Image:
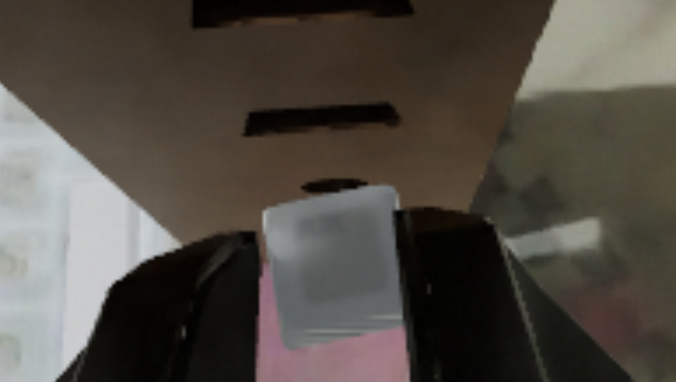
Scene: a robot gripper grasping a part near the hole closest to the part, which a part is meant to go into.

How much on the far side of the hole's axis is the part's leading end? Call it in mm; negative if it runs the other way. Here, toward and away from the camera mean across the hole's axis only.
0.6

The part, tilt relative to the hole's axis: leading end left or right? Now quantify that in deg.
Left, 8°

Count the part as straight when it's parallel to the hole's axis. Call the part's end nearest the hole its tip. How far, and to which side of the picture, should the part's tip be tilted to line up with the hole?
8° to the right

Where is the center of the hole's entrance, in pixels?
(322, 119)

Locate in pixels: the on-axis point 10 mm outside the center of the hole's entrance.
(325, 203)

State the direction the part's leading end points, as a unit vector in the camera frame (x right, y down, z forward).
[-0.19, -0.87, 0.45]

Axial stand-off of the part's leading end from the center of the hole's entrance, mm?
8.3 mm

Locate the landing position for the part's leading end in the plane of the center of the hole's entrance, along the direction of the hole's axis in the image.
(323, 121)

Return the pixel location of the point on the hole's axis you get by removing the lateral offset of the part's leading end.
(325, 188)

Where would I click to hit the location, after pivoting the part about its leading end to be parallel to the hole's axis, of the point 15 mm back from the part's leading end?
(332, 325)

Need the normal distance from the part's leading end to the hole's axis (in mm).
0.6 mm
